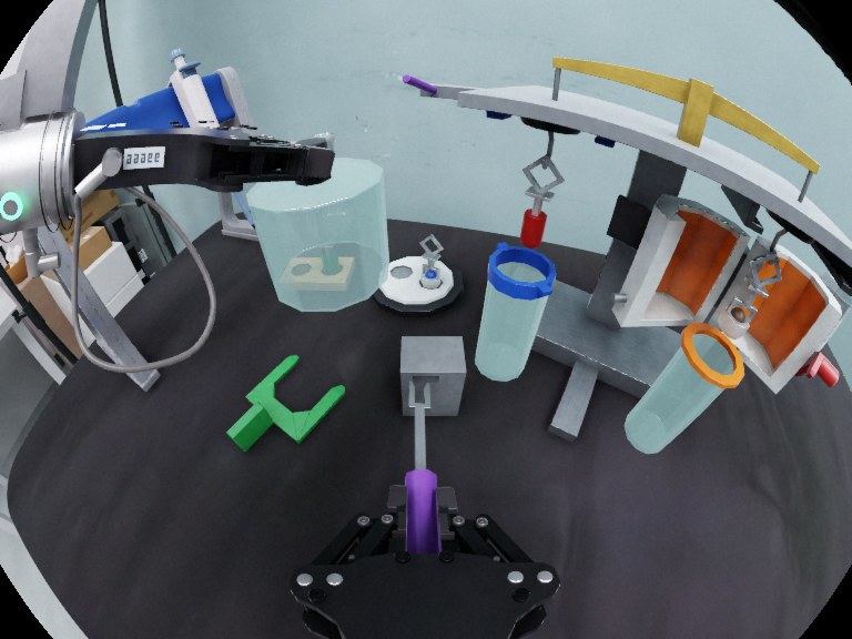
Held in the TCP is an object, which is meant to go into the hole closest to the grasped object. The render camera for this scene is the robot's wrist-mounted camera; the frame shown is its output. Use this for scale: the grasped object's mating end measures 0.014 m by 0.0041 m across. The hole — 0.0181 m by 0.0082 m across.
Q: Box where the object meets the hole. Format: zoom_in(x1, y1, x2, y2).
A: zoom_in(360, 350, 480, 470)
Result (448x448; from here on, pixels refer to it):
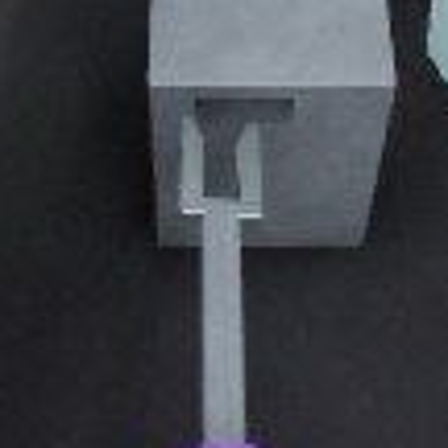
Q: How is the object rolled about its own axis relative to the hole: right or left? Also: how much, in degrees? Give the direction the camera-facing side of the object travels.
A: Right, 8 deg
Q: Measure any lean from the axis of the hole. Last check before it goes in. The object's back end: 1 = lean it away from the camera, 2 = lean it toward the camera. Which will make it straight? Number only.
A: 1
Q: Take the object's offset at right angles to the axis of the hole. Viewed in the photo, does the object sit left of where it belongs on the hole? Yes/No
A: Yes
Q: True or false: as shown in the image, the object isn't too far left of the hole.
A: False
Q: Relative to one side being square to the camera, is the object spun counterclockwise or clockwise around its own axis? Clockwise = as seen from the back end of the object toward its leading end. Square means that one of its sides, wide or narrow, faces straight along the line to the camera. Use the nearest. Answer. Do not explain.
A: Clockwise
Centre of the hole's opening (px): [244, 110]
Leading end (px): [218, 126]
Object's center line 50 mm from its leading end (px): [222, 360]
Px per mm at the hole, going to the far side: 3.1
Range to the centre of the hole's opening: 23.2 cm
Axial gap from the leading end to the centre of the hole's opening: 5 mm
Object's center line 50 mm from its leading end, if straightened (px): [221, 381]
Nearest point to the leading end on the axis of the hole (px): [244, 131]
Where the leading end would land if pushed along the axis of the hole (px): [218, 105]
